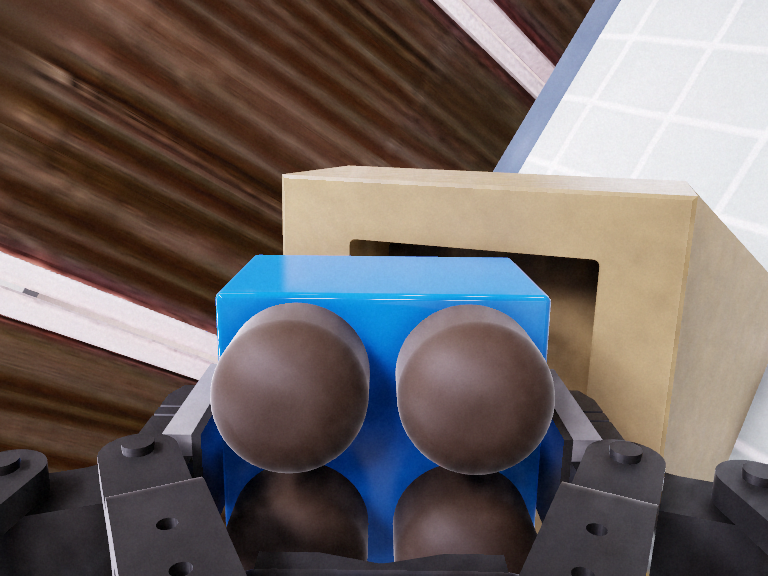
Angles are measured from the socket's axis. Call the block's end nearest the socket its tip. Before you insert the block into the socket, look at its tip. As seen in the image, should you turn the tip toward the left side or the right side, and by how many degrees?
The right side, 21 degrees
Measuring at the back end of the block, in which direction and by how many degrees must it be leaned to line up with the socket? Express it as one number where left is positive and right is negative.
+21°
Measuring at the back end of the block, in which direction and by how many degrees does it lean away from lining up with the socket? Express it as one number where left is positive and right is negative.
-21°
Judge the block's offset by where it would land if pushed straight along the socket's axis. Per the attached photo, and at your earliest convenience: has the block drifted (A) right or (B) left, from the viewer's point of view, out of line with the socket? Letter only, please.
B
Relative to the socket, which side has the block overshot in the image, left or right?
Left
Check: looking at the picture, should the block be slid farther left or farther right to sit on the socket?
Farther right
